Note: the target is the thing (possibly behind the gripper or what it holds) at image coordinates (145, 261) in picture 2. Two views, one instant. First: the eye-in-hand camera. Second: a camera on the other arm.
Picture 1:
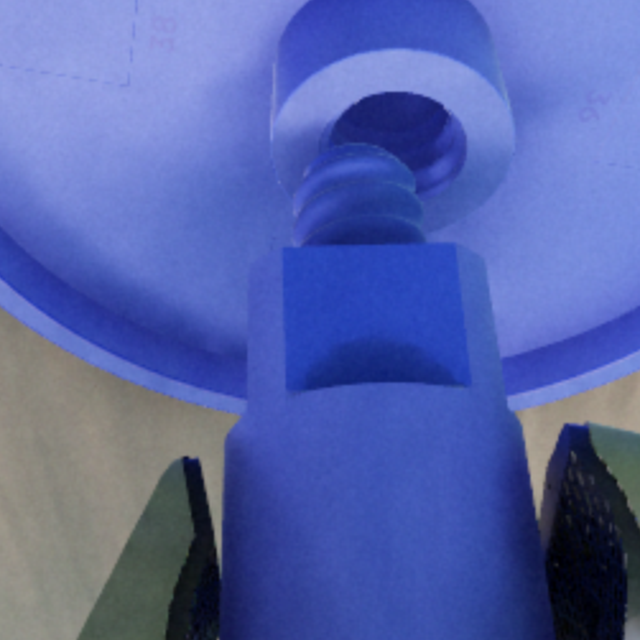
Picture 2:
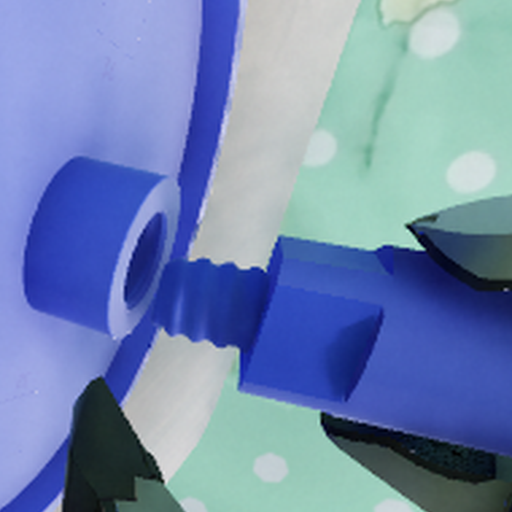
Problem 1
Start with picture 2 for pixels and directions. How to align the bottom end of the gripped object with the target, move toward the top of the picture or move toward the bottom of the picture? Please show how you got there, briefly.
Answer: Leading end at [157, 292], target at [145, 261]
Gap along the axis ≈ 5.4 mm
Pushed straight in, it lands at [139, 286]
Its miss has a component of 25.6 px toward the bottom of the picture
Scale that way ≈ 3.86 px/mm
Offset = 25.6 / 3.86 = 6.6 mm
Answer: Up

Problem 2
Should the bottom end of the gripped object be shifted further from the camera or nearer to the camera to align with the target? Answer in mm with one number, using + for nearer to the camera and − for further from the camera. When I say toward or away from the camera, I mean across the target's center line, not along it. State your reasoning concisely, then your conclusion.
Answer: Picture 2: leading end at [157, 292], target at [145, 261]
Picture 1: leading end at [354, 171], target at [393, 150]
Let g be the gap along the axis, d the offset away from picture 2's camera, and s the offset downward in picture 2
s ≈ 6.6 mm
In picture 2 it looks 5.8 mm out along the axis: 0.96 g + 0.29 d - 0.01 s = 5.8
In picture 1 it looks 3.0 mm out along the axis: 0.63 g + 0.71 d - 0.31 s = 3.0
Solving: g = 5.4 mm, d = 2.3 mm
Answer: 2.3

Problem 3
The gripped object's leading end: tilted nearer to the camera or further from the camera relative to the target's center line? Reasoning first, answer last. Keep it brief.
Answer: If it were straight, the gripped object would be seen about 75° from end-on
It's seen about 88° from end-on
Its tail end leans 88 - 75 = 13° further from the camera, so its leading end points nearer to the camera
Answer: Nearer
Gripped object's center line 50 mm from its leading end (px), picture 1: [372, 450]
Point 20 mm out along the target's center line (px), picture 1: [400, 228]
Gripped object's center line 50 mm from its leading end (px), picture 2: [357, 332]
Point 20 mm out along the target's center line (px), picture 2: [218, 282]
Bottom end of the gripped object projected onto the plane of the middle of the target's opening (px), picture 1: [353, 152]

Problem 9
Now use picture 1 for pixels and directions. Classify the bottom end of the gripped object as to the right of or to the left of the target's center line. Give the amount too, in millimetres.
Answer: Left, 7.0 mm

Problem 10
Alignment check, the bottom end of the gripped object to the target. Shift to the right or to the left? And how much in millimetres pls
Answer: Right, 7.0 mm
